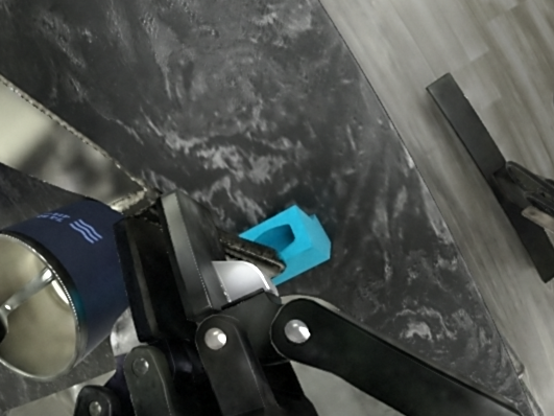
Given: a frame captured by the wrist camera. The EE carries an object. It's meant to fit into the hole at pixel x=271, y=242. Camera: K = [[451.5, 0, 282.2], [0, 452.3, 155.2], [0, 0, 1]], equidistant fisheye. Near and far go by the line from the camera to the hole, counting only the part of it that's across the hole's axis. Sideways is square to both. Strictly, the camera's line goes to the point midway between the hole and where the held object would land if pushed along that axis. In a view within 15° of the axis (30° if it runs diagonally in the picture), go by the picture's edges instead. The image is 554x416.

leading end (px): (274, 271)
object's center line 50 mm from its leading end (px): (230, 249)
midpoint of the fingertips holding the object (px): (163, 217)
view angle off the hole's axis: 29 deg
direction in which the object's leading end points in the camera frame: [0.33, 0.40, 0.86]
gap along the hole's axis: 12.2 mm
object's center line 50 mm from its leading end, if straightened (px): (223, 246)
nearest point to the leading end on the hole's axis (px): (261, 236)
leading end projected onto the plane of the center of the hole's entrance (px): (283, 276)

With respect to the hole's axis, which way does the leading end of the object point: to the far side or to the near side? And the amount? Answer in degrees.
far side, 4 deg

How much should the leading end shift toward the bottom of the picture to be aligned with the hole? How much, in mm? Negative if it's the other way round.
-12.6

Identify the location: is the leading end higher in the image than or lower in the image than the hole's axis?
lower

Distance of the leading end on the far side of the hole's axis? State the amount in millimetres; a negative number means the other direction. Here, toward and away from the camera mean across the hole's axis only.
-15.9

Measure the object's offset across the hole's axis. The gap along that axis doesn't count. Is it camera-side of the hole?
Yes.
